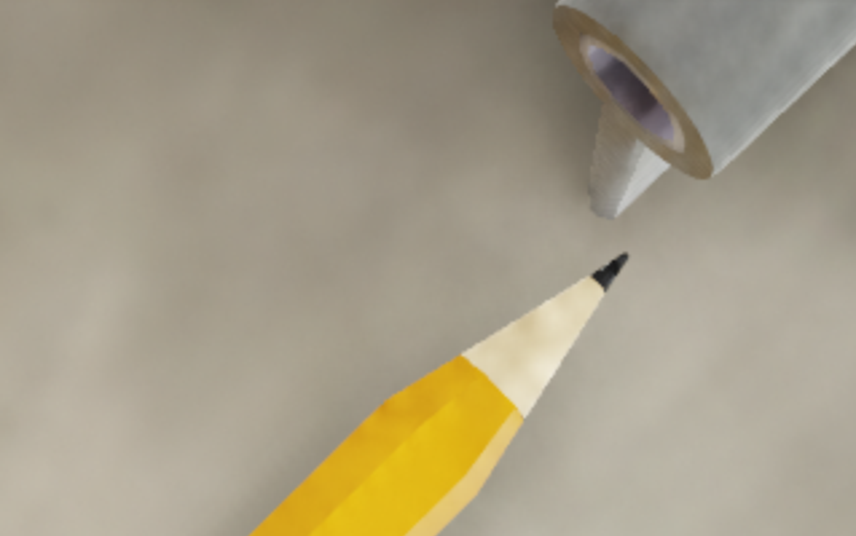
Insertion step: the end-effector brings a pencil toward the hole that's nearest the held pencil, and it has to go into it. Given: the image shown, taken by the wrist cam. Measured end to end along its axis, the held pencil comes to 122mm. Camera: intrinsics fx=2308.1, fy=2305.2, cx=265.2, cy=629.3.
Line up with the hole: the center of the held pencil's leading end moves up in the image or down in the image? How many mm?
up, 6.5 mm
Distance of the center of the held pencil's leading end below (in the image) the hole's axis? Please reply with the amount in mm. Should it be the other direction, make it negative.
6.5
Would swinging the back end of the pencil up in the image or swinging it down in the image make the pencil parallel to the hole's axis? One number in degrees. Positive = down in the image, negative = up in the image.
-1
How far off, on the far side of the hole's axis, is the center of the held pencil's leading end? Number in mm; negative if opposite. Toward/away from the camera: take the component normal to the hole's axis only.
7.0
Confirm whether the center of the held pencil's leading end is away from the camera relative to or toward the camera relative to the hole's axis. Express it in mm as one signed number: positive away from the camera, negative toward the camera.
7.0
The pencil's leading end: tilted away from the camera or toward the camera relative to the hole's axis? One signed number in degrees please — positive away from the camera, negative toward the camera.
-1
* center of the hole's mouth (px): (631, 93)
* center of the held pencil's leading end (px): (627, 254)
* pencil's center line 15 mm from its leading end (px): (443, 435)
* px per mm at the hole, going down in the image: 18.2
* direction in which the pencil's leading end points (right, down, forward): [0.71, -0.70, -0.04]
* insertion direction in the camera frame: [0.73, -0.69, -0.02]
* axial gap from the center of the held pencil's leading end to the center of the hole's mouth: 4.8 mm
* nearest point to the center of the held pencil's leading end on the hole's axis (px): (568, 153)
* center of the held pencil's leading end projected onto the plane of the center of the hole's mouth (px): (687, 197)
